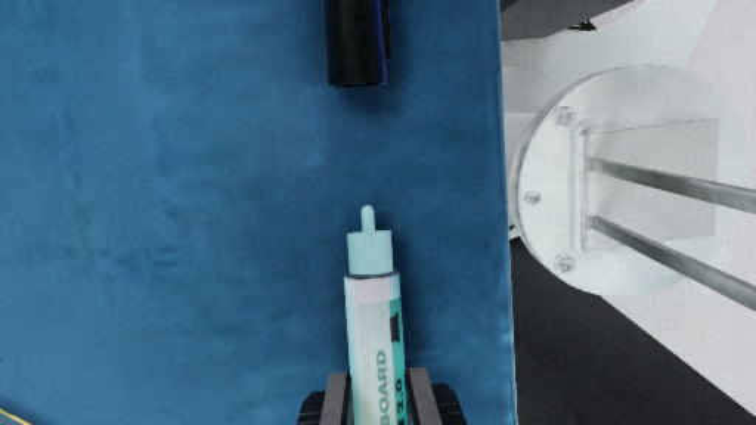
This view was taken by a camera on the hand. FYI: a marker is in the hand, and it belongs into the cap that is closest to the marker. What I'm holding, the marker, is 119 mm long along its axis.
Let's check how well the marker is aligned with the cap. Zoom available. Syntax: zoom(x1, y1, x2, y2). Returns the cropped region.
zoom(190, 70, 530, 410)
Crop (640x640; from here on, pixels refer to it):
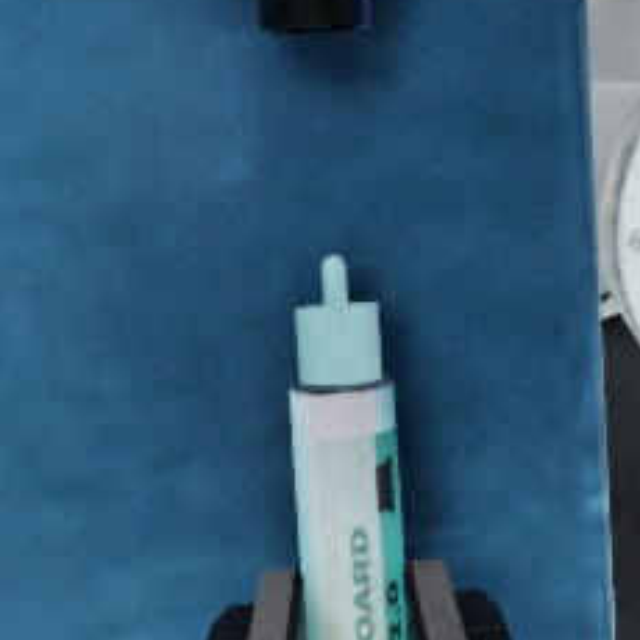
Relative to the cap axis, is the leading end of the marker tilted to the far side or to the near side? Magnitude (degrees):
Far side, 12°
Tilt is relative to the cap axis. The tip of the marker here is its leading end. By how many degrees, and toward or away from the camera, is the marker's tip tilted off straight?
12 degrees, away from the camera.
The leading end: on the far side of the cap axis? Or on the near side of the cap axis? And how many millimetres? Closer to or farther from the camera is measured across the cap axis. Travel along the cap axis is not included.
Hard to tell from this view: probably between 24.0 mm to the near side and 6.0 mm to the far side. I'd look again from closer, or from another side.
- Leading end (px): [333, 254]
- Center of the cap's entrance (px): [314, 29]
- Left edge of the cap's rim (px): [266, 33]
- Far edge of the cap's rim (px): [314, 32]
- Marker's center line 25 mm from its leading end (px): [343, 416]
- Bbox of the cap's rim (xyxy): [266, 25, 361, 33]
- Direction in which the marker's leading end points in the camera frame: [-0.06, -1.00, -0.01]
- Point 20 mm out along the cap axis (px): [324, 167]
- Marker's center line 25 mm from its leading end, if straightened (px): [344, 407]
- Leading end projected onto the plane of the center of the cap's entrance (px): [316, 29]
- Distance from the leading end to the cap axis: 0.4 mm
